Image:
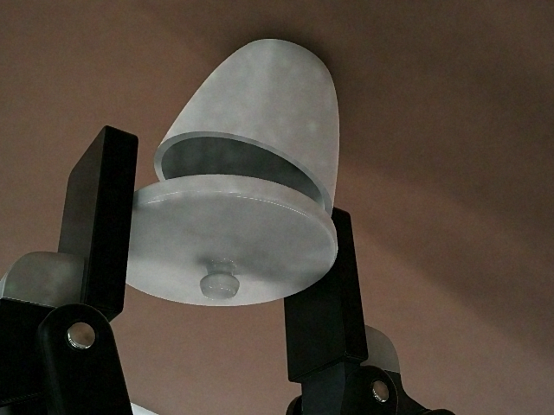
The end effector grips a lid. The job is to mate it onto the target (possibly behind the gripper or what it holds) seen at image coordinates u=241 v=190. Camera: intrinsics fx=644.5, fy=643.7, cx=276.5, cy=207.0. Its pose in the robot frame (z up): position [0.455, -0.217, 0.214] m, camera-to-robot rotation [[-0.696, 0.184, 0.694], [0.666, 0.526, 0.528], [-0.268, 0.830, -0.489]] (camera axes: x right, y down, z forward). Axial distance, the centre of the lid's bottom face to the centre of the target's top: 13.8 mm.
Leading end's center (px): [220, 240]
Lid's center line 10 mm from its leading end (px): [219, 280]
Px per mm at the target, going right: 4.3
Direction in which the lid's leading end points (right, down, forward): [-0.02, -0.84, 0.54]
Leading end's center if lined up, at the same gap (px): [223, 241]
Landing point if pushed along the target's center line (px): [239, 189]
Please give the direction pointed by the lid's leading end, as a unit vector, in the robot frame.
[0.24, -0.17, -0.96]
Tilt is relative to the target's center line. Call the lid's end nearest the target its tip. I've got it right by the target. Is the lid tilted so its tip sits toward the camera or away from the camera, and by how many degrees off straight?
Tip away from the camera, 6°
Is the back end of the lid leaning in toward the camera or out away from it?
toward
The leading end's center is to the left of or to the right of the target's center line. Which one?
Left
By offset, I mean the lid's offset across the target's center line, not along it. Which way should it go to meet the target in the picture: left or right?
Right
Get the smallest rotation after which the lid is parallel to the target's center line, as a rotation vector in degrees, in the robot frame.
[10, 14, 0]
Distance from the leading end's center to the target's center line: 1 mm
